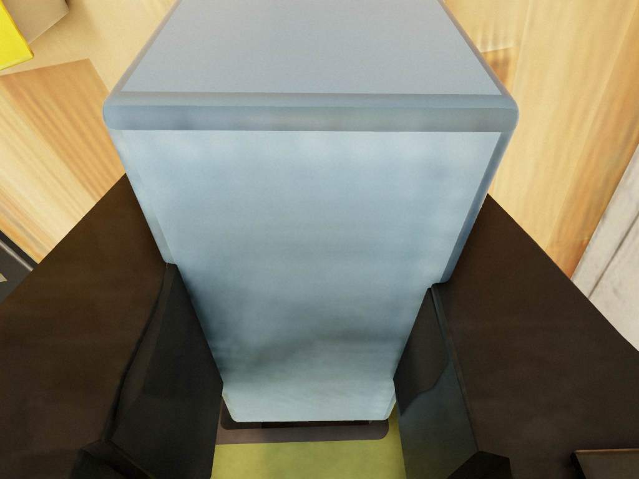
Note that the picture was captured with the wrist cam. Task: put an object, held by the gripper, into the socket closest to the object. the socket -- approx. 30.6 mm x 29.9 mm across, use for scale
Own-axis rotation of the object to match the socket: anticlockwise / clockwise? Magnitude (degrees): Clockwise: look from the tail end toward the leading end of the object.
Clockwise, 1°
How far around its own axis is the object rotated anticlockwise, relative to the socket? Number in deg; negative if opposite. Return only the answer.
1
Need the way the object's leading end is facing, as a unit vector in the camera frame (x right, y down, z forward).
[-0.02, 0.68, 0.73]
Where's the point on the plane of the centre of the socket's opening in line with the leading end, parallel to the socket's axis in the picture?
[313, 361]
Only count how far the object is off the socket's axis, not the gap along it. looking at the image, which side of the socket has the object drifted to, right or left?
right
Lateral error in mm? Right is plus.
2.6 mm
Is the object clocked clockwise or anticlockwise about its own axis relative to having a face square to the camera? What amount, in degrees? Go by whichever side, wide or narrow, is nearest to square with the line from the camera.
Anticlockwise, 1°
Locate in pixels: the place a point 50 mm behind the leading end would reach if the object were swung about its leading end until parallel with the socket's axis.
[262, 130]
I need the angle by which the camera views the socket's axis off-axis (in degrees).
28°
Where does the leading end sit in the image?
[310, 348]
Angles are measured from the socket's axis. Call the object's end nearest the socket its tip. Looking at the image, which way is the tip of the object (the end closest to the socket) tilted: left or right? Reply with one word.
left
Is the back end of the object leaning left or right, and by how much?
Right, 6°
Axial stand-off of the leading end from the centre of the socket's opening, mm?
5.9 mm
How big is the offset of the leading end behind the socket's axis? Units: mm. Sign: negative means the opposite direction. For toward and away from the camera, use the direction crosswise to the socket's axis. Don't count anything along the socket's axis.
-3.0
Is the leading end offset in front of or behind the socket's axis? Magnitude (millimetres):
In front, 3.0 mm
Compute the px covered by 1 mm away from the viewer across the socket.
4.2
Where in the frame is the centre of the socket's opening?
[298, 352]
